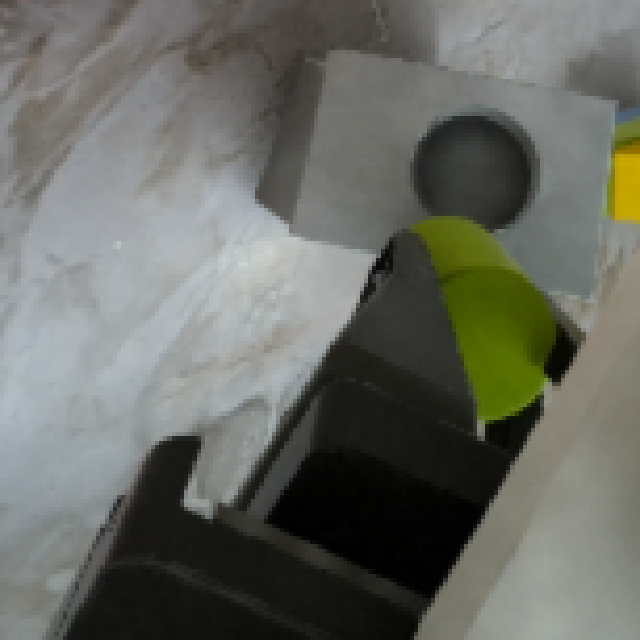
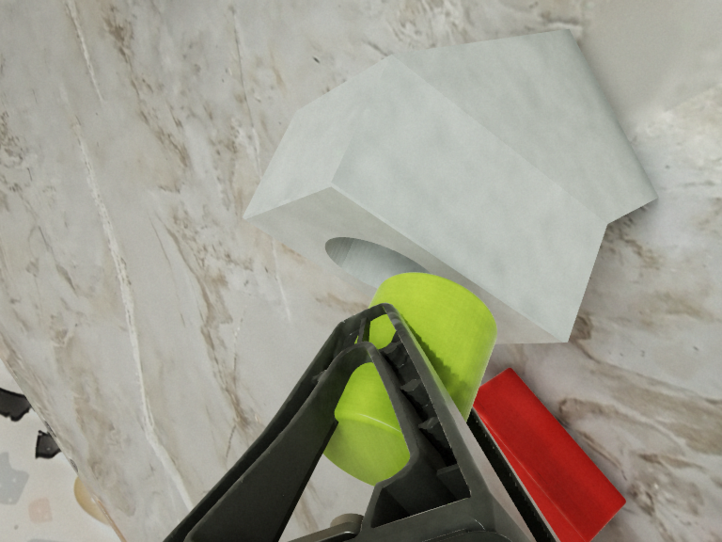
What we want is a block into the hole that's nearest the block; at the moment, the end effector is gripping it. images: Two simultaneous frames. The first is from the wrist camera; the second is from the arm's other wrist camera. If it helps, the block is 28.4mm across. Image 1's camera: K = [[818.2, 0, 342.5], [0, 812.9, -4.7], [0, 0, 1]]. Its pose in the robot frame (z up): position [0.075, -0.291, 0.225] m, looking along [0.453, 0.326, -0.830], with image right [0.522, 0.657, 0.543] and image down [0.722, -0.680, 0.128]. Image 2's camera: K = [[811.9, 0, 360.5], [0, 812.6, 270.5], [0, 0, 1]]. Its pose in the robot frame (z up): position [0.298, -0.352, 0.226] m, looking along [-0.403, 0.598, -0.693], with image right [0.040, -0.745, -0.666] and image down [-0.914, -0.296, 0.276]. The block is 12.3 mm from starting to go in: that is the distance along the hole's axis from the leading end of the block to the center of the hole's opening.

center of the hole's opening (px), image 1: [475, 168]
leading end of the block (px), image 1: [446, 277]
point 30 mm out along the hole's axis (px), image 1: [486, 156]
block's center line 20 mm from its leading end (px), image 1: [463, 310]
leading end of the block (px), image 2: [436, 313]
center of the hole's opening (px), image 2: [382, 269]
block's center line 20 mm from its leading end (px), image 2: [405, 386]
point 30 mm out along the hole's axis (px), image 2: [336, 377]
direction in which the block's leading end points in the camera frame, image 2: [0.38, -0.72, 0.58]
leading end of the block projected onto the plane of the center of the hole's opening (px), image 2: [455, 266]
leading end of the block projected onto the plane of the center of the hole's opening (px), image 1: [443, 275]
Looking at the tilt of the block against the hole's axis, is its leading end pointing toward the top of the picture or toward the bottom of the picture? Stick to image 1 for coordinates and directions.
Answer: up
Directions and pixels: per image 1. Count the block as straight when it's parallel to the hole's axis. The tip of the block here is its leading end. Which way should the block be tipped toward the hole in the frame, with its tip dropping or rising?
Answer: dropping
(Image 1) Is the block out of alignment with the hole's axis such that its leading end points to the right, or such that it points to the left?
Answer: left
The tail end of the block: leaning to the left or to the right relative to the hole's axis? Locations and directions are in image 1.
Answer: right
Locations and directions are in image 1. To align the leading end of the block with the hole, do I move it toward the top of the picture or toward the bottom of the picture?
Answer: up
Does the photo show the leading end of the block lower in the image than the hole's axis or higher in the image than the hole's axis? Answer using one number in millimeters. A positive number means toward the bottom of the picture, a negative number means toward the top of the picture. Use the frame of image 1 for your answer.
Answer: 25.4
